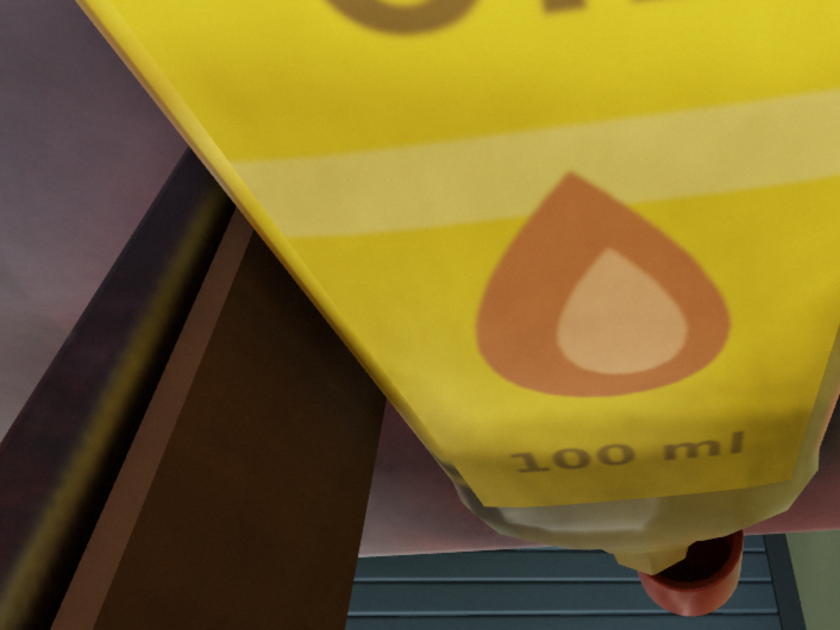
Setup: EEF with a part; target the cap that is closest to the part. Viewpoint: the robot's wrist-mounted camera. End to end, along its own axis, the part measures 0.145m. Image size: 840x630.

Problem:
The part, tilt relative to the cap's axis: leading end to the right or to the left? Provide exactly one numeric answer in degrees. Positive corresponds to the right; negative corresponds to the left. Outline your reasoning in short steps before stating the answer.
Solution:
Leading end at (648, 526)
50 mm back along its center line: (624, 391)
If it were straight, that would be at (614, 382)
The difference has a component of 8.7 px to the right
At about 8.75 px/mm, that's 8.7 / 8.75 = 1.0 mm
Its tail end leans asin(1.0 / 50) = 1° that way, so its leading end points to the left
Final answer: -1
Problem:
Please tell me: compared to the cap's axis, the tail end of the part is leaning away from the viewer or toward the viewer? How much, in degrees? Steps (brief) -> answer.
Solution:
If it were straight, the part would be seen about 19° from end-on
It's seen about 17° from end-on
Its tail end leans 19 - 17 = 2° toward the viewer, so its leading end points away from the viewer
Final answer: 2° toward
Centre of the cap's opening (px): (684, 530)
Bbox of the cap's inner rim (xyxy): [635, 483, 734, 581]
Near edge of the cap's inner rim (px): (694, 582)
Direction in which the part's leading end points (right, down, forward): [0.13, 0.59, 0.80]
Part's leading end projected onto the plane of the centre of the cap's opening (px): (649, 534)
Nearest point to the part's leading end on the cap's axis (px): (683, 522)
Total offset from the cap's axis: 6.1 mm
